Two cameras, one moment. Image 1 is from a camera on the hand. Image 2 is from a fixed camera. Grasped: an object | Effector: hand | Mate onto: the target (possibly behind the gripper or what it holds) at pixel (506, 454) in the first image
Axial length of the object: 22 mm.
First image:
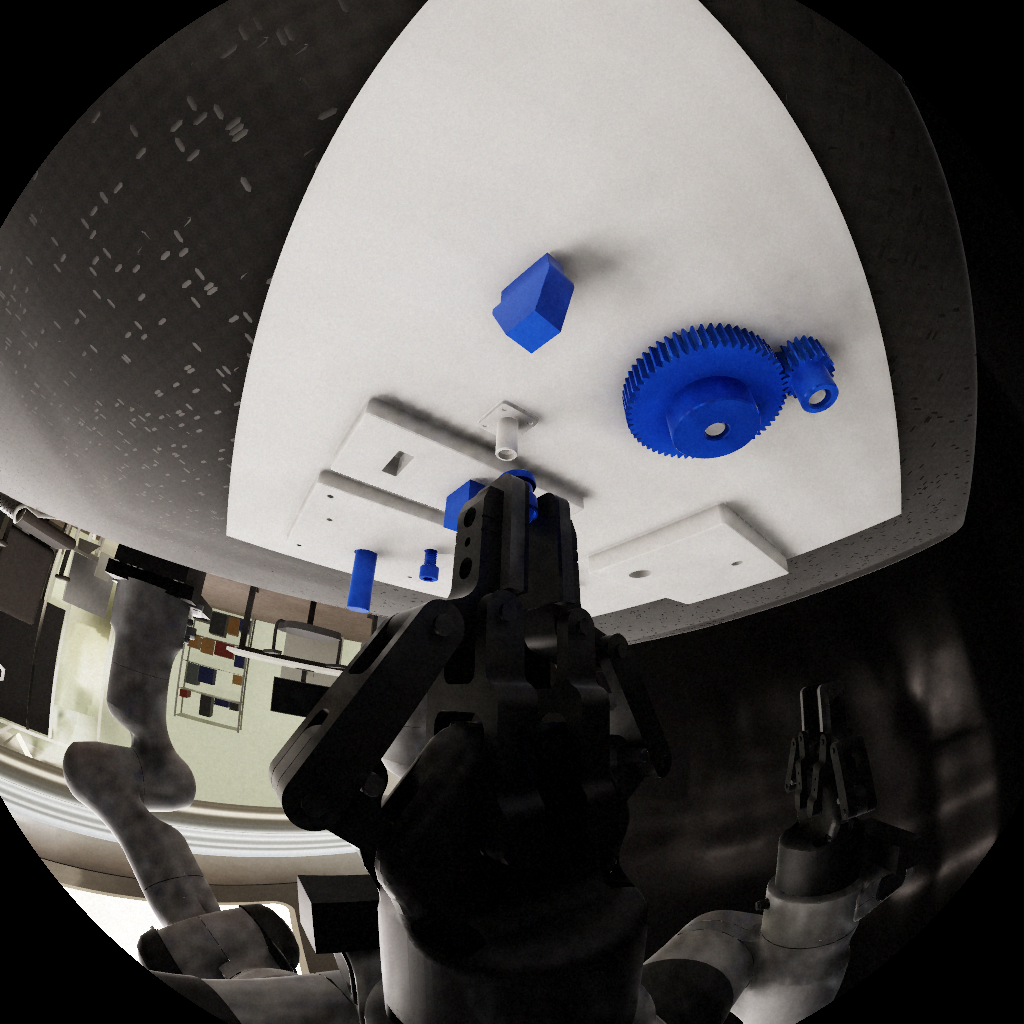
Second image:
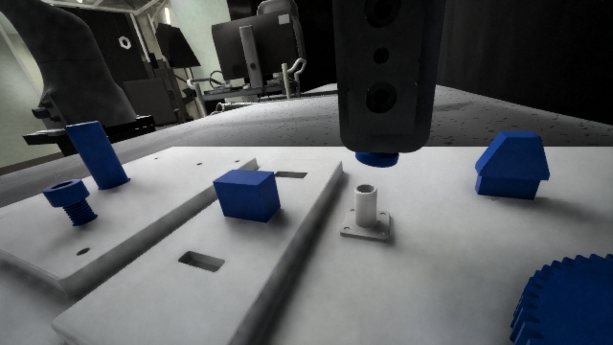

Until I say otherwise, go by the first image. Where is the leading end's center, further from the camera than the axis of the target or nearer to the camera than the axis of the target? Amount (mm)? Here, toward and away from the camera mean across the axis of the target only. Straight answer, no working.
1.8 mm nearer
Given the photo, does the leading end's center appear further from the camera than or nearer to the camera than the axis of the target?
Nearer
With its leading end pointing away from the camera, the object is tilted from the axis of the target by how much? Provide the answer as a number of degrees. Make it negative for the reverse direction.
7
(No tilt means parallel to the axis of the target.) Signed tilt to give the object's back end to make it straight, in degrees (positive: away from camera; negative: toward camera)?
+7°
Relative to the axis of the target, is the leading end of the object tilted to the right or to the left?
Left
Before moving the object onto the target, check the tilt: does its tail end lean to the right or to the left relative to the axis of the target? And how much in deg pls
6° right
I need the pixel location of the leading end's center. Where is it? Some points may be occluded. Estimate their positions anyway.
(516, 481)
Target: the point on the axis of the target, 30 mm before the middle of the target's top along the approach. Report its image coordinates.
(504, 528)
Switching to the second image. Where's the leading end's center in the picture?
(375, 159)
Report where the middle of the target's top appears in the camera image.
(365, 188)
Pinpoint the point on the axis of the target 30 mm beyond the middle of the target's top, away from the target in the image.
(364, 104)
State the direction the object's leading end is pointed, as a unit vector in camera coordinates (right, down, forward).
[-0.03, 0.89, 0.46]
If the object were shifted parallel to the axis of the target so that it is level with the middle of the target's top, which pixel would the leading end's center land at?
(375, 191)
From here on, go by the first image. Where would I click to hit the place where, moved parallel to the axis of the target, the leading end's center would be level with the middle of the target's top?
(516, 452)
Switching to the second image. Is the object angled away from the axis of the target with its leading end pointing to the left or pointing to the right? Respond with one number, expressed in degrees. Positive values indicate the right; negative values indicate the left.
-9
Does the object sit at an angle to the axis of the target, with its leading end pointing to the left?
Yes
